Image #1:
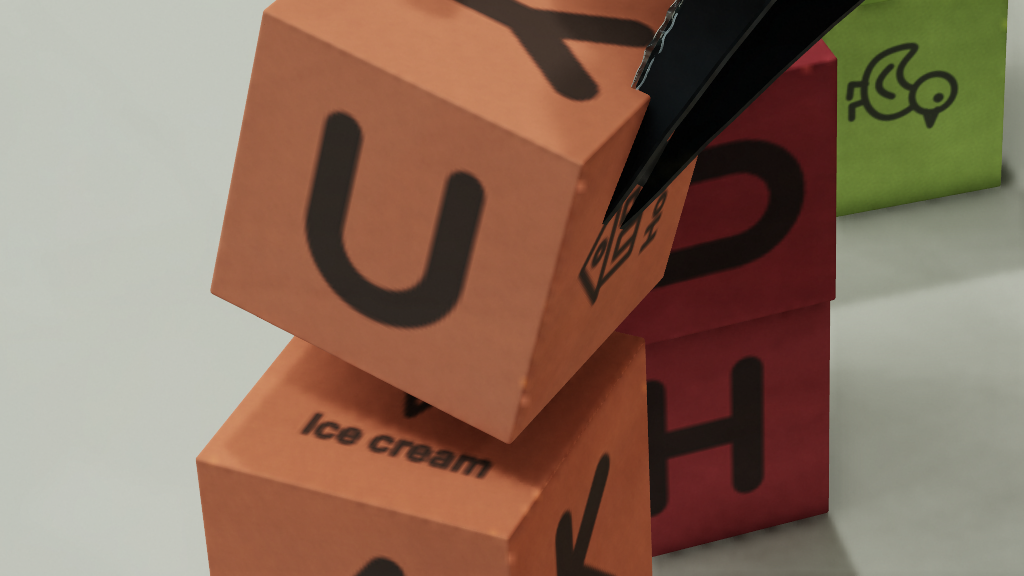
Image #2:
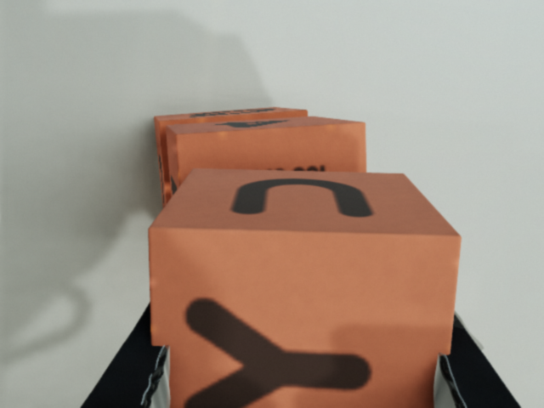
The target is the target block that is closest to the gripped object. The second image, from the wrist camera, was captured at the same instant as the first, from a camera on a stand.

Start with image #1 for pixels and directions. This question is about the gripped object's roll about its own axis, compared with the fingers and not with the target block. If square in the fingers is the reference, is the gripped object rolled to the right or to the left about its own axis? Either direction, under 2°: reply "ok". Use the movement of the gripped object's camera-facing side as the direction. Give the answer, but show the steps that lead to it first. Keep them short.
Across its leading end, its midline runs from (296, 213) to (589, 359)
Square in the fingers, that would run from (295, 214) to (589, 359)
So it's rolled about 0°
Answer: ok

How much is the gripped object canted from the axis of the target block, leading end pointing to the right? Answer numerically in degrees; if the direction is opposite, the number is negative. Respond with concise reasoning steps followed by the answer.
Leading end at (441, 285)
30 mm back along its center line: (480, 120)
If it were straight, that would be at (428, 112)
The difference has a component of 51.0 px to the right
At about 7.15 px/mm, that's 51.0 / 7.15 = 7.1 mm
Its back end leans asin(7.1 / 30) = 14° that way, so its leading end points to the left
Answer: -14

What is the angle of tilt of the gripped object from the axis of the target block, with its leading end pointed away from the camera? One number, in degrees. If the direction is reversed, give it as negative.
3

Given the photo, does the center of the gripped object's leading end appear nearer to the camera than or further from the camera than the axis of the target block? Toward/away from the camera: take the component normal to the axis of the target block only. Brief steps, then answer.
Image #1: leading end at (441, 285), target block at (423, 396)
Image #2: leading end at (295, 270), target block at (278, 223)
Let g be the gap along the axis, d the offset away from image #1's camera, and s the offset to the right in image #1
s ≈ 3.6 mm
In image #1 it looks 15.8 mm out along the axis: 0.79 g + 0.61 d = 15.8
In image #2 it looks 10.6 mm out along the axis: 0.29 g + 0.92 d - 0.27 s = 10.6
Solving: g = 13.6 mm, d = 8.3 mm
Answer: further

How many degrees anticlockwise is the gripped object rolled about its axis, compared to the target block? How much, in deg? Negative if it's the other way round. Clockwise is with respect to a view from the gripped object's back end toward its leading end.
-4

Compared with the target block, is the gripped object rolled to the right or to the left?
left
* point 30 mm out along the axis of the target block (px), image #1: (411, 227)
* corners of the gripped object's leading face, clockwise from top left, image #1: (208, 293), (378, 138), (663, 278), (509, 446)
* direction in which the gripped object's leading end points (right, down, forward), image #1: [-0.20, 0.77, 0.61]
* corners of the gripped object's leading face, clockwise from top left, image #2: (192, 167), (404, 173), (390, 366), (194, 360)
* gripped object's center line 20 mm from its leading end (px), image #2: (296, 303)
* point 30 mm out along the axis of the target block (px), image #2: (309, 250)
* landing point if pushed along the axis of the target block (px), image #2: (282, 256)
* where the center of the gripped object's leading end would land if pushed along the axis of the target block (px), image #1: (446, 359)

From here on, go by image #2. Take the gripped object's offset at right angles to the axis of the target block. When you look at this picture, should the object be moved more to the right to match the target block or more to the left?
left

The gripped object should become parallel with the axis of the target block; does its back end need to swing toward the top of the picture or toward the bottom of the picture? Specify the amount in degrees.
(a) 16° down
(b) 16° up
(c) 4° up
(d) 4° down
c

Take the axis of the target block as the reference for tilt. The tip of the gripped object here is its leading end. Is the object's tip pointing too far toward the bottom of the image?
No
